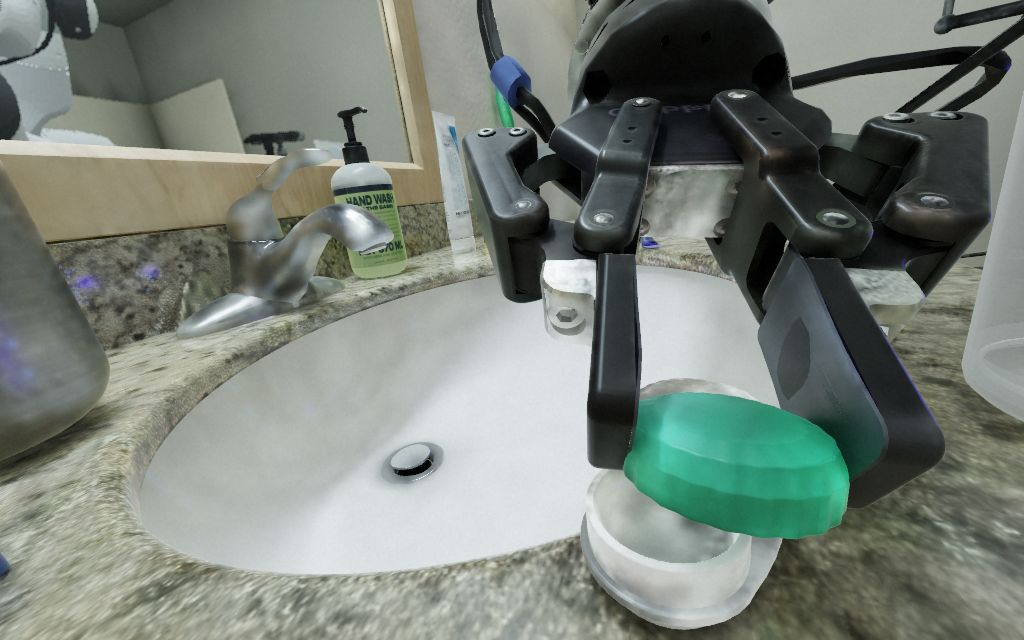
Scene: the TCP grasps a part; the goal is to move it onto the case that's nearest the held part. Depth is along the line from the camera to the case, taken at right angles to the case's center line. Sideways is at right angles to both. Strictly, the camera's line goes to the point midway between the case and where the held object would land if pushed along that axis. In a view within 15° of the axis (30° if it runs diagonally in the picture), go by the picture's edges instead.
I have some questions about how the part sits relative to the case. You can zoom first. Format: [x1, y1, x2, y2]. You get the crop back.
[470, 110, 1000, 640]
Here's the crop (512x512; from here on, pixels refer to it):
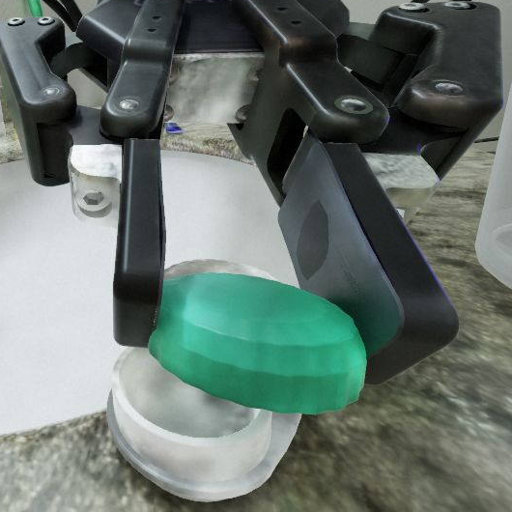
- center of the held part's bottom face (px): [240, 351]
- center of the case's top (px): [186, 378]
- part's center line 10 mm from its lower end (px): [245, 295]
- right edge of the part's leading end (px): [358, 374]
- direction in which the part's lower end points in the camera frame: [0.00, 0.99, 0.14]
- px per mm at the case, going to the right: 6.0
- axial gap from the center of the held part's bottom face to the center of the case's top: 6.9 mm
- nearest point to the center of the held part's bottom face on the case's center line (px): [185, 347]
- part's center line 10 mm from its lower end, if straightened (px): [242, 300]
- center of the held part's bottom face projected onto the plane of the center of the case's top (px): [239, 383]

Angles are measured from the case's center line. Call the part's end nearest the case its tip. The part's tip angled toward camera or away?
toward

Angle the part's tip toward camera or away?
away

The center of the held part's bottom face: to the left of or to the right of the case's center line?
right

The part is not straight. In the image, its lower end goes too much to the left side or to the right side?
left

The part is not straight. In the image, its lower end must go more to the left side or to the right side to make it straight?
right
